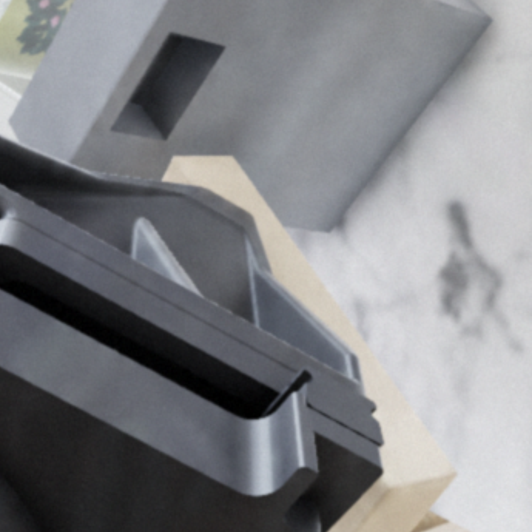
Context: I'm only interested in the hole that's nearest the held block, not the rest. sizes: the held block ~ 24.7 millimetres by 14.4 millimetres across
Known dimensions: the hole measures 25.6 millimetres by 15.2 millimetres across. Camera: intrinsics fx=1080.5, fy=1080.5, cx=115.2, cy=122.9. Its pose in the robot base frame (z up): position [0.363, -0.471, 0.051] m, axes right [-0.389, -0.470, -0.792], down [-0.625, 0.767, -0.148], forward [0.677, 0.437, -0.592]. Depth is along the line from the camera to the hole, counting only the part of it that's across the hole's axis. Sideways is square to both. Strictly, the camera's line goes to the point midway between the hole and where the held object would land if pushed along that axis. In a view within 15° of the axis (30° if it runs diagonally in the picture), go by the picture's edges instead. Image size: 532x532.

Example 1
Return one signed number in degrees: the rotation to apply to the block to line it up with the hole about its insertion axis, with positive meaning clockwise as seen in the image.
10

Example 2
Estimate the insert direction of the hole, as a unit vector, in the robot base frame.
[1.00, 0.00, 0.00]

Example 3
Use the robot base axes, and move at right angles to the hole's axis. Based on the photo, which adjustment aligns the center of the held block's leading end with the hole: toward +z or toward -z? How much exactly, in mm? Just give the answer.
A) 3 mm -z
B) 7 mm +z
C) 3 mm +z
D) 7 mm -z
C

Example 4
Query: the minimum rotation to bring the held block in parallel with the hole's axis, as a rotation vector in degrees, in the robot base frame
[0, 0, 0]

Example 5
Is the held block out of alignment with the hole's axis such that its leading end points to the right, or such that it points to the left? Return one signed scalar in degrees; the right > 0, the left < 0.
0

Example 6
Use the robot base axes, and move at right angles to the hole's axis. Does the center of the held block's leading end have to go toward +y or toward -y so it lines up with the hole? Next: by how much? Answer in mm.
-y, 14 mm

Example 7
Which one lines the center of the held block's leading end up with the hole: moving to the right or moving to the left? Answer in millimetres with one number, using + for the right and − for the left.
+11

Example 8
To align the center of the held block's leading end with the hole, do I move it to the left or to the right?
right

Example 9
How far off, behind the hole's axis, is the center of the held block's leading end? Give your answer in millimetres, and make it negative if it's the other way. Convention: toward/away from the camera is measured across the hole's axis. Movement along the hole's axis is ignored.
+10

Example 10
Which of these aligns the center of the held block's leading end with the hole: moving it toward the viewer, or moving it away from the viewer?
toward
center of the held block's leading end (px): [180, 201]
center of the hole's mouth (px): [167, 88]
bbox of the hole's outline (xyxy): [109, 31, 226, 141]
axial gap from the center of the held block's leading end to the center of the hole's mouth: 18 mm
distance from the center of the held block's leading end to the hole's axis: 15 mm
